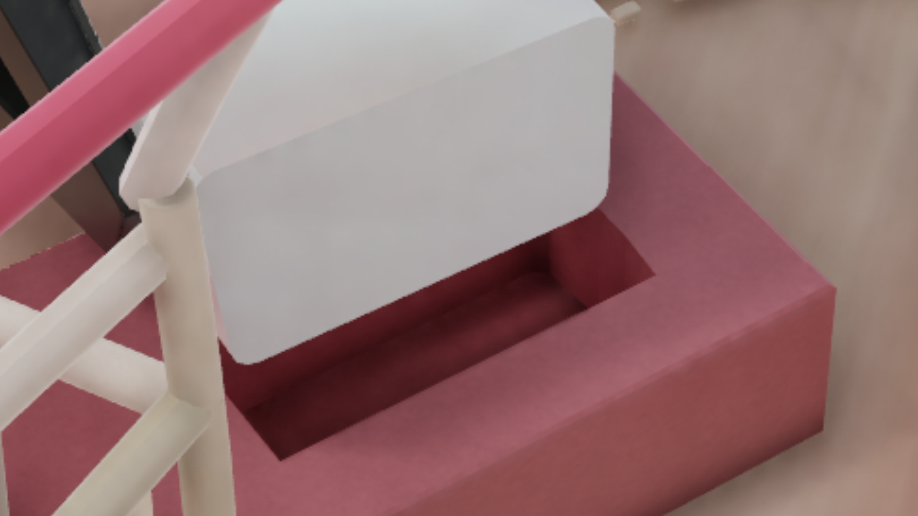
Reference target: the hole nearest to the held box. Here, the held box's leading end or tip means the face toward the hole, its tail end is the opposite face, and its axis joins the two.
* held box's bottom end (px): [372, 230]
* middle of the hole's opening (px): [420, 302]
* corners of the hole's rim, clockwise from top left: [175, 332], [548, 156], [661, 272], [280, 461]
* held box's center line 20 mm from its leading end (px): [367, 104]
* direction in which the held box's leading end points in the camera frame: [-0.01, 0.71, 0.70]
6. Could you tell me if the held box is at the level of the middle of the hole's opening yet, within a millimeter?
no
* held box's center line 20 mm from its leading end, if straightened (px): [366, 103]
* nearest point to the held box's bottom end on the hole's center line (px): [417, 225]
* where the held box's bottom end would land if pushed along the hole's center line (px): [375, 307]
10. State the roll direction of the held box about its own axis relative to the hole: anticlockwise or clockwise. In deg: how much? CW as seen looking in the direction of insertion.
3° clockwise
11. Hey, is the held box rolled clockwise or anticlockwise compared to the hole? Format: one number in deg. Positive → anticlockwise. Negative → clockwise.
-3
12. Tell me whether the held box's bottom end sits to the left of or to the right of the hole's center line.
left
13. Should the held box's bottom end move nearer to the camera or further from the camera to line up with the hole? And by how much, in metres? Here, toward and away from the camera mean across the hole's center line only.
0.001 m further
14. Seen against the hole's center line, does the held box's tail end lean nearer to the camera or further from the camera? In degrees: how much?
1° nearer
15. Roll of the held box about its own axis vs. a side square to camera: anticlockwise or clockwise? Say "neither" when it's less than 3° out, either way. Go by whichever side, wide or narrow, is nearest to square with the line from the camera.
anticlockwise
